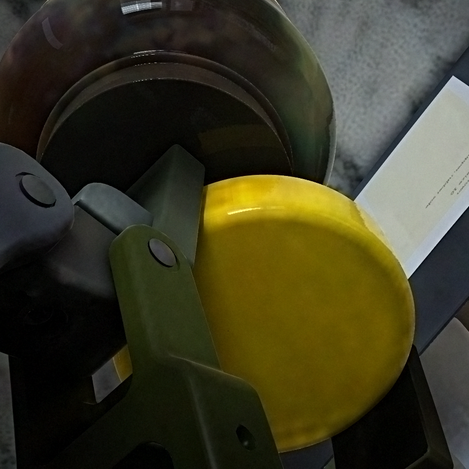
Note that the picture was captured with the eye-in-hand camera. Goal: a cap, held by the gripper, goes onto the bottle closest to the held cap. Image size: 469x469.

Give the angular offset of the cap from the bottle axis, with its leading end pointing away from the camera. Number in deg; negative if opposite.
-2
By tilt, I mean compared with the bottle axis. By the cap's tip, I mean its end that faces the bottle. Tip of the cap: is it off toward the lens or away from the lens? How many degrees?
Toward the lens, 2°
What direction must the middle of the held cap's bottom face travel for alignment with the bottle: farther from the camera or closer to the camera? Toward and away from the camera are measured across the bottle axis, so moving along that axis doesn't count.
Closer
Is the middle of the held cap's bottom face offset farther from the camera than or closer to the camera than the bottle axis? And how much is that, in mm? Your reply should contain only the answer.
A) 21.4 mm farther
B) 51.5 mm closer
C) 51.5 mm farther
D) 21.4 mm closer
A
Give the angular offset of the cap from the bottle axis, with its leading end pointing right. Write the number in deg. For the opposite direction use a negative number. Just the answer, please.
1
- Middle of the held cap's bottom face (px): [261, 301]
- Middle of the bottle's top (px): [168, 200]
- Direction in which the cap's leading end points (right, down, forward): [-0.14, -0.44, 0.89]
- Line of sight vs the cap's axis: 33°
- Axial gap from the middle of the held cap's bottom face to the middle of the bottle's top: 7.4 mm
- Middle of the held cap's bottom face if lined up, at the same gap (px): [168, 215]
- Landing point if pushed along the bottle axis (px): [257, 283]
